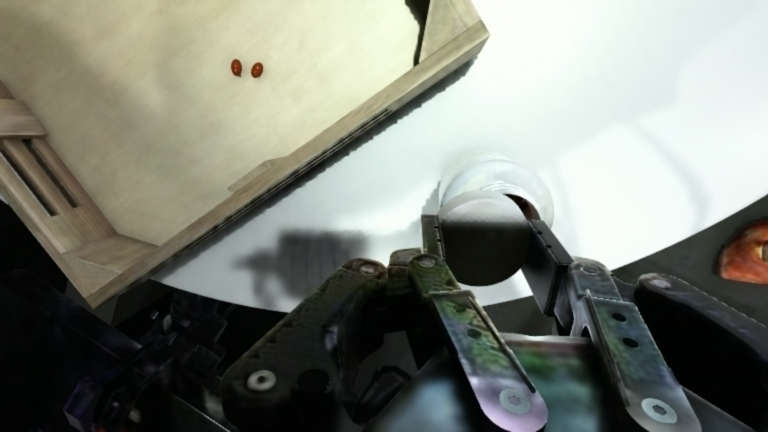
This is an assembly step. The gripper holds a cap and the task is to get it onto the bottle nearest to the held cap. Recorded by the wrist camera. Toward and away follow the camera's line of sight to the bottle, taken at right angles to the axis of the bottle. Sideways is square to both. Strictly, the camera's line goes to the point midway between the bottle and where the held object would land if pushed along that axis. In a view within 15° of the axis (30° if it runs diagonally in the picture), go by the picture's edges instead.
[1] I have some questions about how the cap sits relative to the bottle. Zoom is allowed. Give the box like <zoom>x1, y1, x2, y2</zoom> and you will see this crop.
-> <zoom>350, 120, 590, 360</zoom>
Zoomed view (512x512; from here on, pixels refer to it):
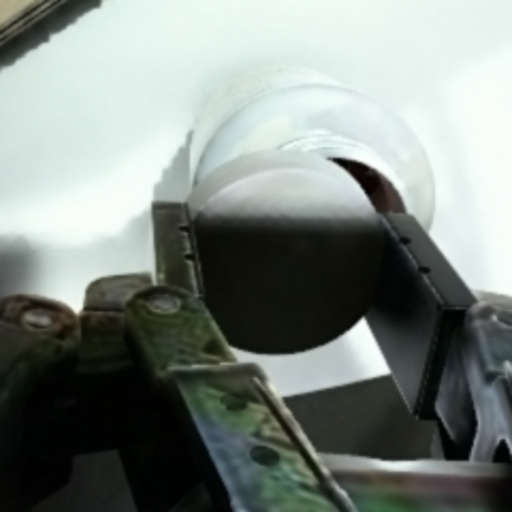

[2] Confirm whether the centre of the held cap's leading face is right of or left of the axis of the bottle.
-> Left

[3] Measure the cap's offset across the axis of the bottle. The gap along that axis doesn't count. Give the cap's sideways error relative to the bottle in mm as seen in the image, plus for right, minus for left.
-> -11 mm

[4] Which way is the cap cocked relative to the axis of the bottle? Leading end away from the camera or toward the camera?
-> Toward

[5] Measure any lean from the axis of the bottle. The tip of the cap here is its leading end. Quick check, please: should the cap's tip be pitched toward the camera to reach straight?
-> No

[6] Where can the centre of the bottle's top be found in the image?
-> (329, 231)

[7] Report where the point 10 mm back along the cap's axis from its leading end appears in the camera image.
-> (281, 265)

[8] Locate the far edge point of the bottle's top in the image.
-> (366, 303)

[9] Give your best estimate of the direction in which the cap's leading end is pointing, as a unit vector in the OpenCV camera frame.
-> [0.04, -0.40, 0.92]

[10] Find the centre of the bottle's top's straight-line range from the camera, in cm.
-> 18.3 cm

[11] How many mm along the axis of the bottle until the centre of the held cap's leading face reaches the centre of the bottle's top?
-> 7 mm

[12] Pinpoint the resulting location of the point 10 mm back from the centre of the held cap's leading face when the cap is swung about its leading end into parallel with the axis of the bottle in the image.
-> (277, 256)

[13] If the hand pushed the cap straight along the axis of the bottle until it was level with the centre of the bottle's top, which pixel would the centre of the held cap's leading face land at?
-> (268, 233)
